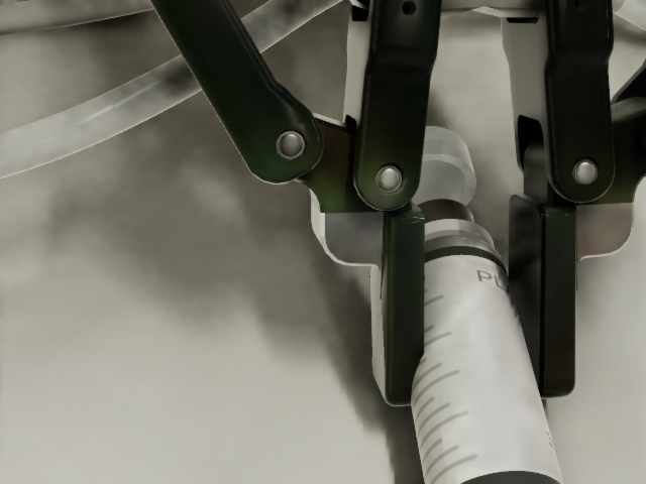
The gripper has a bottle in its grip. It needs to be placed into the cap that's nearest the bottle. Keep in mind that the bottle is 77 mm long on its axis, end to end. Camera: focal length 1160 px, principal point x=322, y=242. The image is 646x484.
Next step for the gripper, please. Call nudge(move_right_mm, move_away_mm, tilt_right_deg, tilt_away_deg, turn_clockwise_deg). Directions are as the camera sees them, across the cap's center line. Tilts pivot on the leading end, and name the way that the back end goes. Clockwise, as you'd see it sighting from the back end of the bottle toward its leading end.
nudge(-0.1, -0.1, 0, 0, 0)
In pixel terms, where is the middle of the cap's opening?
x=427, y=189
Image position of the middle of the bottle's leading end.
x=435, y=224
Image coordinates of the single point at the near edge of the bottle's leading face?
x=430, y=198
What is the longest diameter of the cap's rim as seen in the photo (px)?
80 px
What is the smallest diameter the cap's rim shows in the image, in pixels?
56 px
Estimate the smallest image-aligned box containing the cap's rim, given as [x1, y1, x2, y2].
[388, 160, 467, 217]
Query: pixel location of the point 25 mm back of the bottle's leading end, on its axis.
x=455, y=311
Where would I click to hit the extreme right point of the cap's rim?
x=467, y=181
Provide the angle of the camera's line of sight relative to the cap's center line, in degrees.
45 deg
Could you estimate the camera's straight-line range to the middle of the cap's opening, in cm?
26.1 cm
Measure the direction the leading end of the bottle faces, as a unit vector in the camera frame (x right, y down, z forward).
[-0.09, -0.72, 0.69]
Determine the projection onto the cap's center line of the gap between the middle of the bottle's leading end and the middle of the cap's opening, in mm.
10.9 mm
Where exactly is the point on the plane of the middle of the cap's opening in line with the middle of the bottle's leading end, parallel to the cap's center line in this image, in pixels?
x=428, y=189
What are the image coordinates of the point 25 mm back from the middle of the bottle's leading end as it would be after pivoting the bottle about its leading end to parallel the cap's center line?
x=454, y=312
